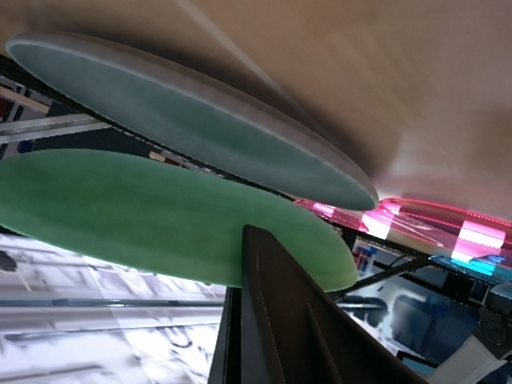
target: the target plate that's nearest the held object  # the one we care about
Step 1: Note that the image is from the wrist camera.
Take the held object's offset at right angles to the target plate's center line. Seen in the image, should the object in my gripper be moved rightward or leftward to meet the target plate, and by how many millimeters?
Leftward, 1.2 mm

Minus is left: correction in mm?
-1.2 mm

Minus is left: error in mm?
1.2 mm

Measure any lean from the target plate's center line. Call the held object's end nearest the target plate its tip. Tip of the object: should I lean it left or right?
Right.
